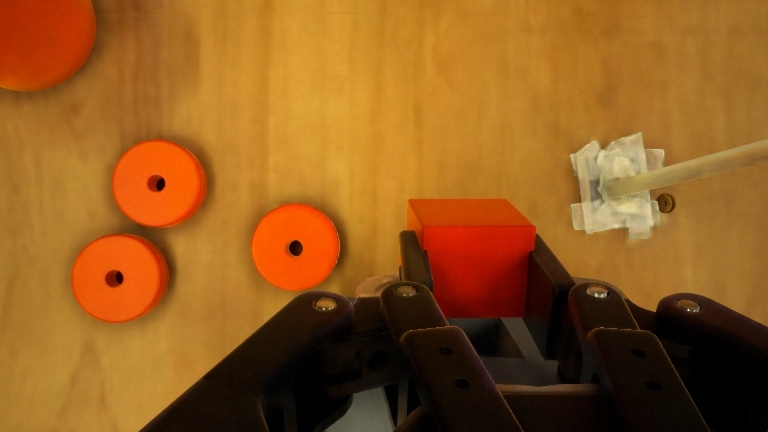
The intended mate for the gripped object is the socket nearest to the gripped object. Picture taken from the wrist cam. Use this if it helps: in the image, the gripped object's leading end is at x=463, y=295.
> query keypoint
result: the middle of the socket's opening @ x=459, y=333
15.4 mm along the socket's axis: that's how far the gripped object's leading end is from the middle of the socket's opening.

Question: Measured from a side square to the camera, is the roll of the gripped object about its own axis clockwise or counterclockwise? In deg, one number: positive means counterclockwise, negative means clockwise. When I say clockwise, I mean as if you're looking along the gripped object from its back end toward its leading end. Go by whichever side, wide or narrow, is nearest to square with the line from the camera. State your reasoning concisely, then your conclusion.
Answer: Across its leading end, its midline runs from x=410, y=296 to x=514, y=295
Square to the camera, that would run from x=410, y=291 to x=517, y=300
So it's rolled about 13° counterclockwise
Final answer: 13
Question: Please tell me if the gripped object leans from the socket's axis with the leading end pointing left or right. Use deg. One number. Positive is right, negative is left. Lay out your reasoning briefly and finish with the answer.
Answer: Leading end at x=463, y=295
20 mm back along its center line: x=466, y=236
If it were straight, that would be at x=469, y=234
The difference has a component of 2.9 px left
At about 3.25 px/mm, that's 2.9 / 3.25 = 0.9 mm
Its back end leans asin(0.9 / 20) = 3° that way, so its leading end points right
Final answer: 3
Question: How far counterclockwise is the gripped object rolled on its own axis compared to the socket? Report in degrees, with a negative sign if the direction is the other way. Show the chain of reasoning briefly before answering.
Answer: Across its leading end, its midline runs from x=410, y=296 to x=514, y=295
Matched to the socket, that would run from x=410, y=295 to x=515, y=295
So it's rolled about 2° counterclockwise
Final answer: 2
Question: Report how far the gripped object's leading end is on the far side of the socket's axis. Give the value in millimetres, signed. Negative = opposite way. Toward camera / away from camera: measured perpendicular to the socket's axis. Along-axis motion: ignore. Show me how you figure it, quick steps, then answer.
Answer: Leading end at x=463, y=295, socket at x=459, y=333
Gap along the axis ≈ 15.4 mm
Pushed straight in, it lands at x=458, y=341
Its miss has a component of 8.5 px to the near side
Scale that way ≈ 1.13 px/mm
Offset = 8.5 / 1.13 = 7.5 mm
Final answer: -7.5
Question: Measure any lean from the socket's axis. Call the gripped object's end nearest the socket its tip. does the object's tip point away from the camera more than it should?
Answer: yes
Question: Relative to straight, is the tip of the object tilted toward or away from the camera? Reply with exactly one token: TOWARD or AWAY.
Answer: AWAY
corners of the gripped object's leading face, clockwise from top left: x=405, y=276, x=501, y=275, x=531, y=318, x=416, y=320
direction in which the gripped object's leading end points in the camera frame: [-0.01, 0.96, 0.27]
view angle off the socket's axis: 69°
